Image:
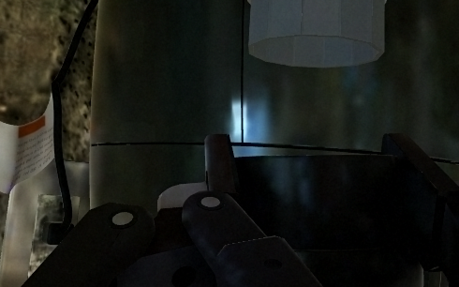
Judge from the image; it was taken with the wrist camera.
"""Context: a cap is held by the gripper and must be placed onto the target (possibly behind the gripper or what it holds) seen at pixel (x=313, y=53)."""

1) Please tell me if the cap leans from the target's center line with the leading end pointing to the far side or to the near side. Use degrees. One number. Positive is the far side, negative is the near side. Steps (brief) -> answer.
If it were straight, the cap would be seen about 86° from end-on
It's seen about 88° from end-on
Its rear end leans 88 - 86 = 2° to the far side, so its leading end points to the near side
Answer: -2
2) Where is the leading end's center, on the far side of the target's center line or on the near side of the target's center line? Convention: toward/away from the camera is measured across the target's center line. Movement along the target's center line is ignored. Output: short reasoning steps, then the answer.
Leading end at (310, 156), target at (313, 53)
Gap along the axis ≈ 32.0 mm
Pushed straight on, it lands at (314, 46)
Its miss has a component of 6.6 px to the near side
Scale that way ≈ 0.84 px/mm
Offset = 6.6 / 0.84 = 7.9 mm
Answer: near side
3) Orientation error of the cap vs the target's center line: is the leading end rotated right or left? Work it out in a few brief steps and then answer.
Leading end at (310, 156)
30 mm back along its center line: (316, 269)
If it were straight, that would be at (307, 269)
The difference has a component of 9.7 px right
At about 3.79 px/mm, that's 9.7 / 3.79 = 2.6 mm
Its rear end leans asin(2.6 / 30) = 5° that way, so its leading end points left
Answer: left
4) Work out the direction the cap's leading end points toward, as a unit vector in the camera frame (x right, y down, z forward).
[-0.02, -0.98, 0.21]
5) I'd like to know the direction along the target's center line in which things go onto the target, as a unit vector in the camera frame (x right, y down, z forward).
[0.07, -0.97, 0.22]
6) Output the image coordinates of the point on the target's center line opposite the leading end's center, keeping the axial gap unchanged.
(310, 158)
